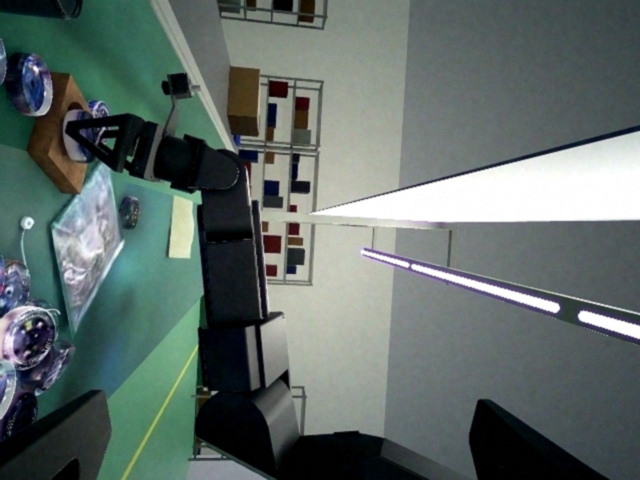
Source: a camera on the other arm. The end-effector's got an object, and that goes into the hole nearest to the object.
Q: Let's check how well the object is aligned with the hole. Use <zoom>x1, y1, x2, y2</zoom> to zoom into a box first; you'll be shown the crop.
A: <zoom>0, 80, 120, 200</zoom>
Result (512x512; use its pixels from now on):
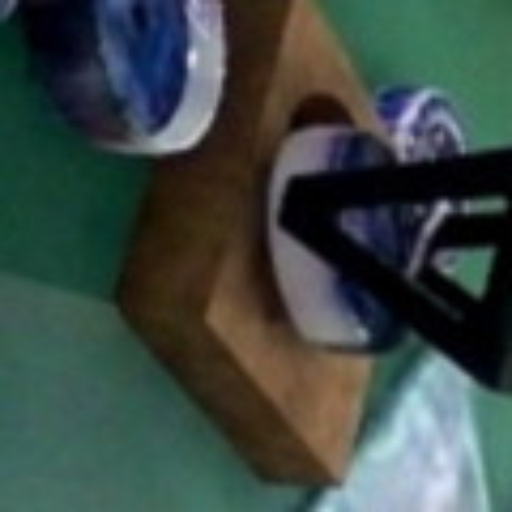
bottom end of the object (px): x=318, y=242
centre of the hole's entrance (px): x=329, y=210
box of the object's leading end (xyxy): [267, 131, 363, 352]
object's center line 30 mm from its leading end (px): x=428, y=244
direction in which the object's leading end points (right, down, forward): [-0.99, 0.01, -0.12]
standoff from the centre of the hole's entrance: 5.3 mm
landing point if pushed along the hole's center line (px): x=298, y=241
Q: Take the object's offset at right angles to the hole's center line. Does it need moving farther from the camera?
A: Yes.
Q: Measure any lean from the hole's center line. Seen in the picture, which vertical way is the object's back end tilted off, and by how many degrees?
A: Up, 3°
